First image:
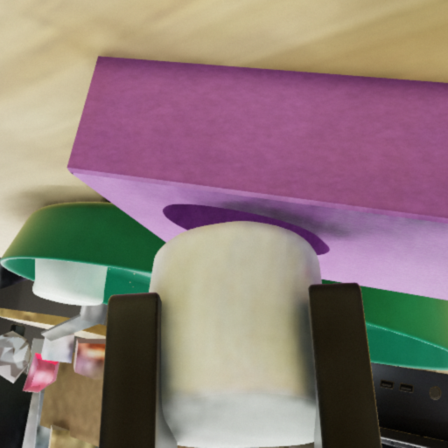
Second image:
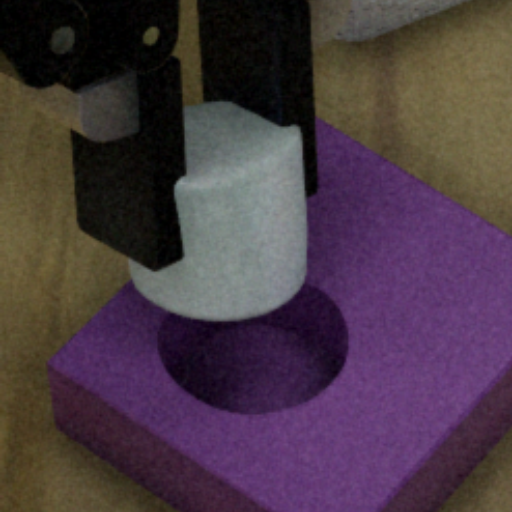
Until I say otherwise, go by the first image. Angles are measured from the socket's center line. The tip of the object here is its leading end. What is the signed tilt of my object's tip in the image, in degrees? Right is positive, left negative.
-11.8°
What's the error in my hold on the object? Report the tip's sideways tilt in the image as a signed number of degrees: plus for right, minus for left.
-11.8°
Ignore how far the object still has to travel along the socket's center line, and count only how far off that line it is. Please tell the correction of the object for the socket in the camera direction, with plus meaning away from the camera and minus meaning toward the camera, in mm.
+9.0 mm
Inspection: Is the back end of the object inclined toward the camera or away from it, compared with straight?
The back end is inclined 19.1° toward the camera.
